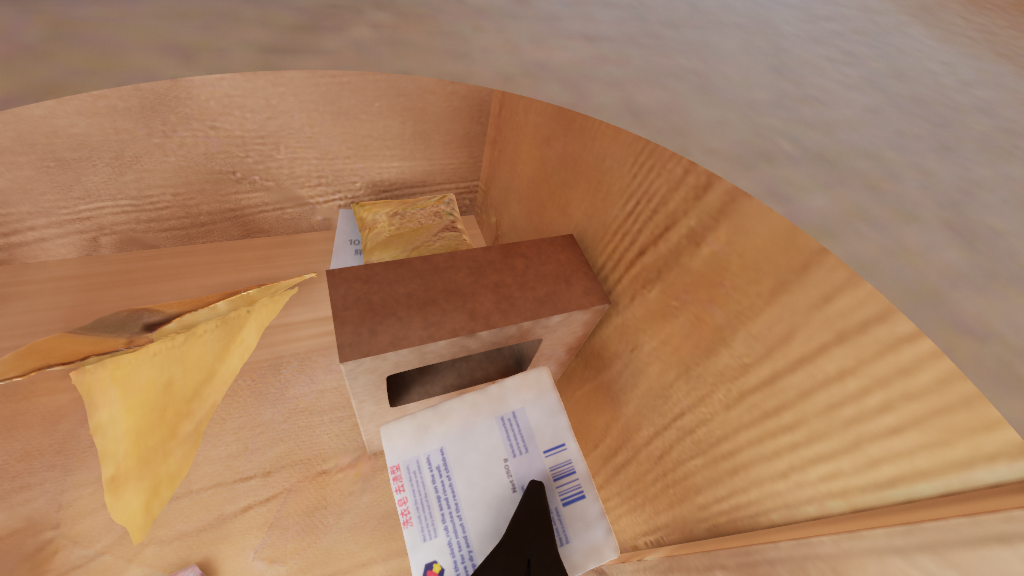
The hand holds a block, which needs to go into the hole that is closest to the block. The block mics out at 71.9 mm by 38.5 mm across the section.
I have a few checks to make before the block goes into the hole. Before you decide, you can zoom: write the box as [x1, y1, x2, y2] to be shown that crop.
[250, 216, 610, 576]
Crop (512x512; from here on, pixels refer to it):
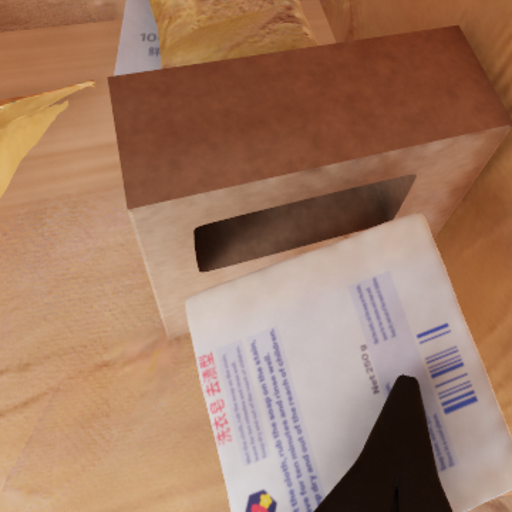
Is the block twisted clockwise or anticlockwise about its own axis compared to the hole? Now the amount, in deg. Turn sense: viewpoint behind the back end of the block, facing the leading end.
anticlockwise, 16 deg
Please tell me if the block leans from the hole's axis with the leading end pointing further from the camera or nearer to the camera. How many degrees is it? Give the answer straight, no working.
nearer, 8 deg
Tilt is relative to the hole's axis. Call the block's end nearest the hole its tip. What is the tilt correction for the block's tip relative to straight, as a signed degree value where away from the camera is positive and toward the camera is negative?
+8°
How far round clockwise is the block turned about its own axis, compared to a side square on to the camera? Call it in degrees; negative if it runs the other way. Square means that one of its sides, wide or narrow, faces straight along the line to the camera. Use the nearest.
-4
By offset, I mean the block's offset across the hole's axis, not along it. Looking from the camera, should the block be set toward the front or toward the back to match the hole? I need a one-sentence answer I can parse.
It should be set toward the back.
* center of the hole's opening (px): x=306, y=224
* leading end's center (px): x=310, y=258
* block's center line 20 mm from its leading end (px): x=331, y=323
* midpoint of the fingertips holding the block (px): x=404, y=391
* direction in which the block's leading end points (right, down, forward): [-0.35, -0.86, 0.37]
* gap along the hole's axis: 15.7 mm
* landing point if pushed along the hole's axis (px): x=296, y=213
